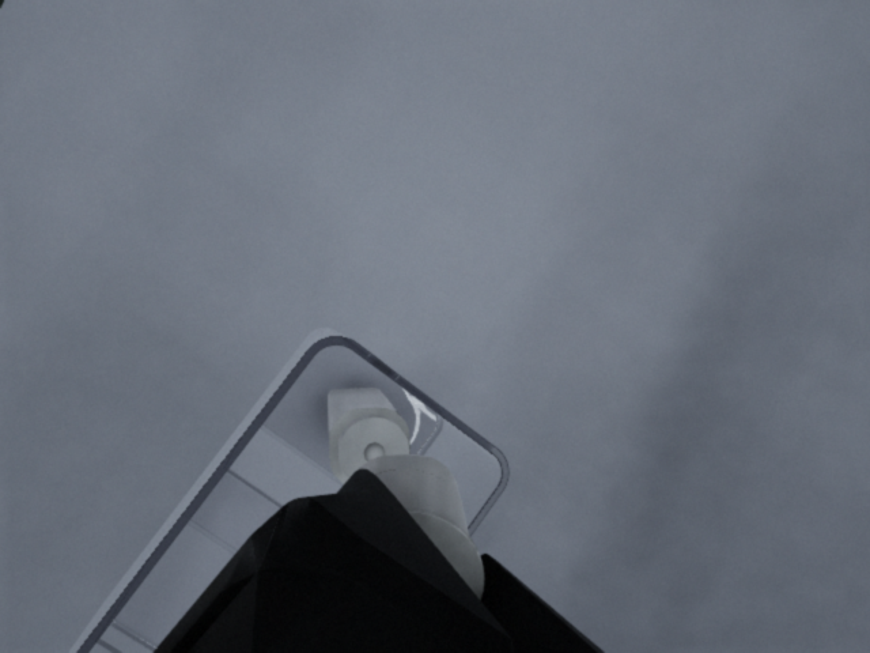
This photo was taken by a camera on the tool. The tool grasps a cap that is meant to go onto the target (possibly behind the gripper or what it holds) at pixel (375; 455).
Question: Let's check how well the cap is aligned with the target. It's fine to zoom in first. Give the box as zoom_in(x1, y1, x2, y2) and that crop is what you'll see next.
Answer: zoom_in(290, 420, 480, 610)
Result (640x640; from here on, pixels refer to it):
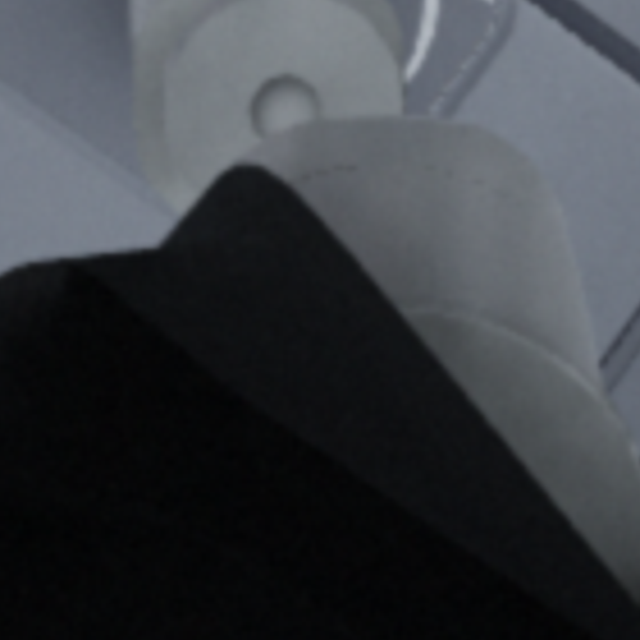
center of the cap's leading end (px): [381, 288]
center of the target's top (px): [289, 120]
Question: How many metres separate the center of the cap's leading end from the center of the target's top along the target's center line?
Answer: Unclear from nearly end-on: probably 0.0280 to 0.0470 m. A side view would help.
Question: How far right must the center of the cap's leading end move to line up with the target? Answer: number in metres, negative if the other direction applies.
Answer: -0.0016
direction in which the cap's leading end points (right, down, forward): [-0.06, -0.25, 0.97]
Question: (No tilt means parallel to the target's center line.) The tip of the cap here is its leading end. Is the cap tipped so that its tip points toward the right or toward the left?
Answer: Its tip points toward the right.
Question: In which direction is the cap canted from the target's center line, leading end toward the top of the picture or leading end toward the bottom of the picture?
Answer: up
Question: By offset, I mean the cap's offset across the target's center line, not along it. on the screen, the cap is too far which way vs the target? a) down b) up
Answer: a
